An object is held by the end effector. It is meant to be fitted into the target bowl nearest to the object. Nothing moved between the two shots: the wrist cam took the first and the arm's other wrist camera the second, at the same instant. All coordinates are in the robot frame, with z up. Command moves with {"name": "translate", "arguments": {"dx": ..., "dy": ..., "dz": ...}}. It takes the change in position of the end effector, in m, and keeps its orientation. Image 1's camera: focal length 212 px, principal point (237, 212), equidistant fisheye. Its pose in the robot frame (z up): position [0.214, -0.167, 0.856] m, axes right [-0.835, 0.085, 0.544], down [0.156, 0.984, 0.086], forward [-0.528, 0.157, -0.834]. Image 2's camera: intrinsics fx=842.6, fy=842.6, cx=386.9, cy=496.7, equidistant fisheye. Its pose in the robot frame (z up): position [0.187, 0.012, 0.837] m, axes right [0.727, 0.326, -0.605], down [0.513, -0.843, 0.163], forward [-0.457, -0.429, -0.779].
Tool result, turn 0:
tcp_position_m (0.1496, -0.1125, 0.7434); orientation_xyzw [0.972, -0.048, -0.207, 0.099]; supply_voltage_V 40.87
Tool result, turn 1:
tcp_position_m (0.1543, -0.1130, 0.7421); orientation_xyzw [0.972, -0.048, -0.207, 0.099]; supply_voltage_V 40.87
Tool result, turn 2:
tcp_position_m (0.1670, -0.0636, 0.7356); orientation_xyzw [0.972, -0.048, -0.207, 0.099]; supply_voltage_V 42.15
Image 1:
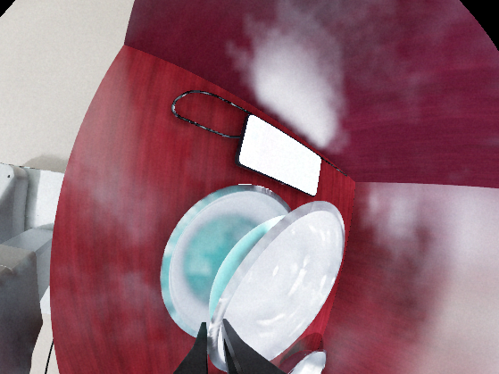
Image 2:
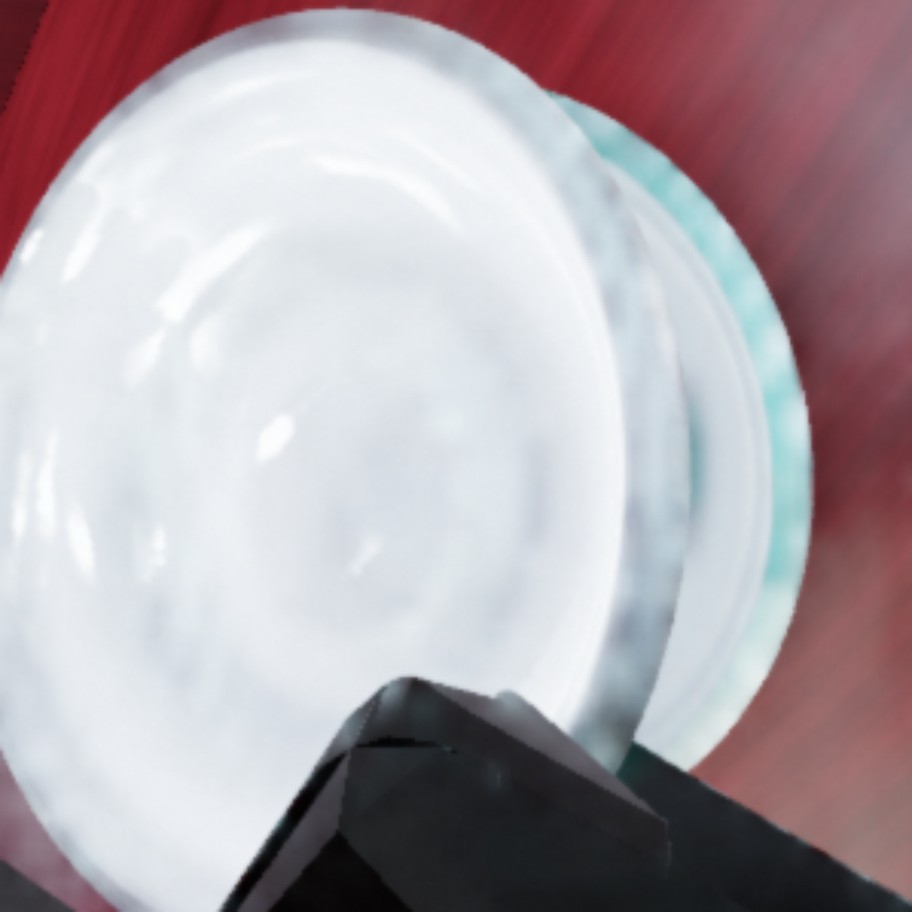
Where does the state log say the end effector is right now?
(0.1670, -0.0636, 0.7356)
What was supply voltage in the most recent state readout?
42.15 V
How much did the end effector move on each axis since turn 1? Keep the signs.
(0.0127, 0.0494, -0.0065)
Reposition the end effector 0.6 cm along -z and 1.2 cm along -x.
{"name": "translate", "arguments": {"dx": -0.0120, "dy": 0.0000, "dz": -0.0060}}
